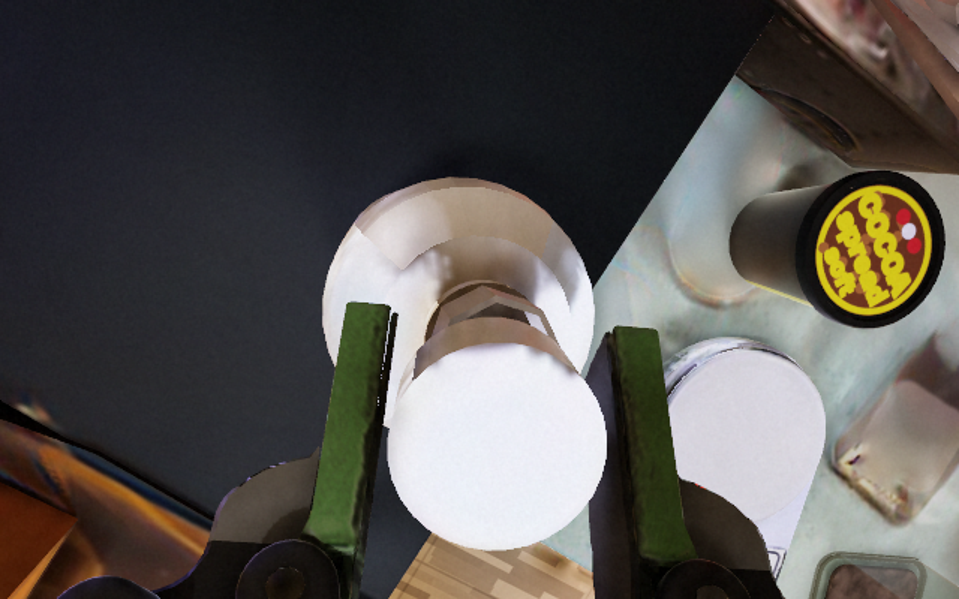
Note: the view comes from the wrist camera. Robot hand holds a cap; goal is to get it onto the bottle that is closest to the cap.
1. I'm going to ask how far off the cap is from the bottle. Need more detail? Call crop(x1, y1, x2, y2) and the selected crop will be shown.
crop(330, 220, 630, 520)
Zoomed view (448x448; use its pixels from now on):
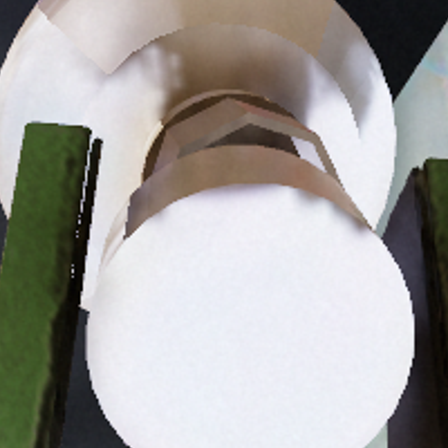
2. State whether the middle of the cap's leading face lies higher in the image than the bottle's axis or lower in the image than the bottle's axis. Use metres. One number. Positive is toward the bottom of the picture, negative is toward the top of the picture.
0.0031
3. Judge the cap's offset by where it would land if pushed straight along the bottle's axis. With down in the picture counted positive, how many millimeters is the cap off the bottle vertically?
3.1 mm
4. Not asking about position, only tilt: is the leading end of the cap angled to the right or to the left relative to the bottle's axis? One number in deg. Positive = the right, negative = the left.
7
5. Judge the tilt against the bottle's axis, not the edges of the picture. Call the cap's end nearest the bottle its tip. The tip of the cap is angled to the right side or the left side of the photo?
It is angled to the right side.
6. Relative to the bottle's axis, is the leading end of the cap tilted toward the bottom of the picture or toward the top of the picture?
up
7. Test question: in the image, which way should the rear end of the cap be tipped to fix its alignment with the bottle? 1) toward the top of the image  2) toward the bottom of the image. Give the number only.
1
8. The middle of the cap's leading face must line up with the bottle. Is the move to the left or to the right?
right
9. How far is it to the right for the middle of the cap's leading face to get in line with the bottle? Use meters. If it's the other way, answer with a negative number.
0.0062
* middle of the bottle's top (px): [253, 210]
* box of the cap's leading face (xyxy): [99, 144, 377, 410]
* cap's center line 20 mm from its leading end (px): [253, 349]
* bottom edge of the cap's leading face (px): [238, 411]
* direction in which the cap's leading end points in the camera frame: [-0.05, -0.18, 0.98]
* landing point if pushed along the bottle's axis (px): [210, 234]
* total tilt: 7°
